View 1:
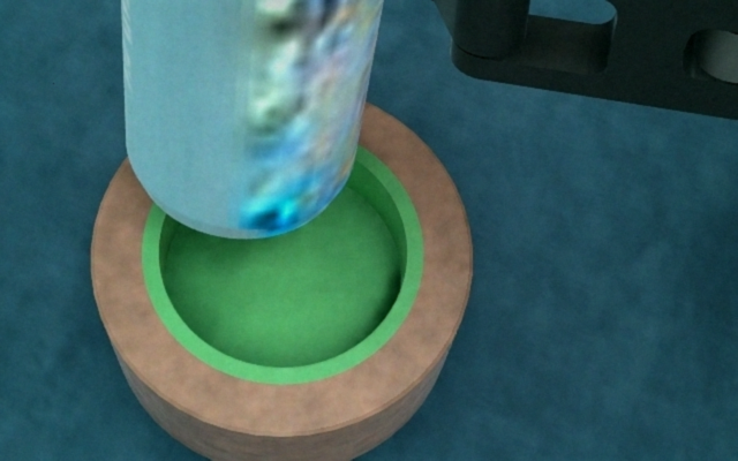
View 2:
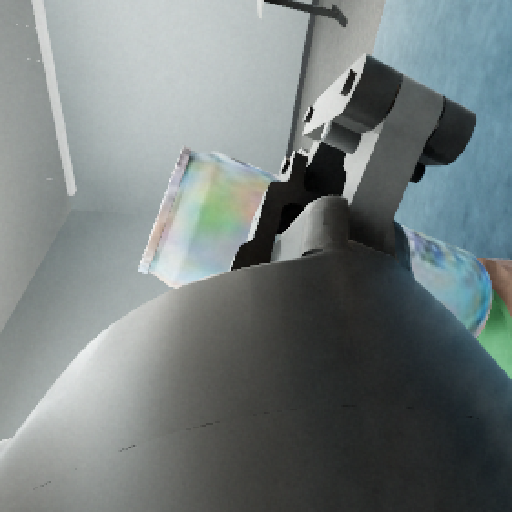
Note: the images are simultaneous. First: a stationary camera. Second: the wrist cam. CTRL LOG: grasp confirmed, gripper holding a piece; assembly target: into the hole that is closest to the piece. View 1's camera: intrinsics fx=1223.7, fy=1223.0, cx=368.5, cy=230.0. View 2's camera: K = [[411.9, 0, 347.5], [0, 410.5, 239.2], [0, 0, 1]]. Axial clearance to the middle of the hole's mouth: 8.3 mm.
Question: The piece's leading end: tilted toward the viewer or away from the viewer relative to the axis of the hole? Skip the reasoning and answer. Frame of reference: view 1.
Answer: toward

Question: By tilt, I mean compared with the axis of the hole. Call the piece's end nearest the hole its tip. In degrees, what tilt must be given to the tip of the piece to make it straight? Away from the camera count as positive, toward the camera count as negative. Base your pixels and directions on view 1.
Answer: +15.2°

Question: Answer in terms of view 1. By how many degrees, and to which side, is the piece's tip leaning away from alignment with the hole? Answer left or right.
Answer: 4.9 degrees, left

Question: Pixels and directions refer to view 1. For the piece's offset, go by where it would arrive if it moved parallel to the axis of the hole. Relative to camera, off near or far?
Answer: Far

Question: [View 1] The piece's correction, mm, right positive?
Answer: 9.9 mm

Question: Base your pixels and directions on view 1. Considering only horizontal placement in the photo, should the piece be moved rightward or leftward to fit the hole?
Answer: It should be moved rightward.

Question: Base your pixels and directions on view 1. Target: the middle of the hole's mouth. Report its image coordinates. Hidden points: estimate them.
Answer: [283, 248]

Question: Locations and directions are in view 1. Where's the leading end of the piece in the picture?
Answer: [240, 159]

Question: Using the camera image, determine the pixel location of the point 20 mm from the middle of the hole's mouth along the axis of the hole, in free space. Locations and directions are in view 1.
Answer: [284, 215]

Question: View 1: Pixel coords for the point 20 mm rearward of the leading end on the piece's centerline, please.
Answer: [245, 102]

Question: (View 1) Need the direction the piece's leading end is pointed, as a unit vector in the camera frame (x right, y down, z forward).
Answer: [-0.13, 0.62, 0.77]

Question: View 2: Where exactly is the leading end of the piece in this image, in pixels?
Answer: [455, 303]

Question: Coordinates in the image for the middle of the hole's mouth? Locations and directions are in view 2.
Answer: [472, 347]

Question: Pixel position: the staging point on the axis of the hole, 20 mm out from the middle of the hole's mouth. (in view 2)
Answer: [438, 348]

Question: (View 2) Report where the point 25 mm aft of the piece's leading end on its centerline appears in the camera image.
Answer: [417, 290]

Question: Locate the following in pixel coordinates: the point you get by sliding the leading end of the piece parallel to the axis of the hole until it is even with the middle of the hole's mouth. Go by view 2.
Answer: [469, 303]

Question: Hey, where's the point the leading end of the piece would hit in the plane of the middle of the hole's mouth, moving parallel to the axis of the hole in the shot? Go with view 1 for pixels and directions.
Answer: [241, 174]
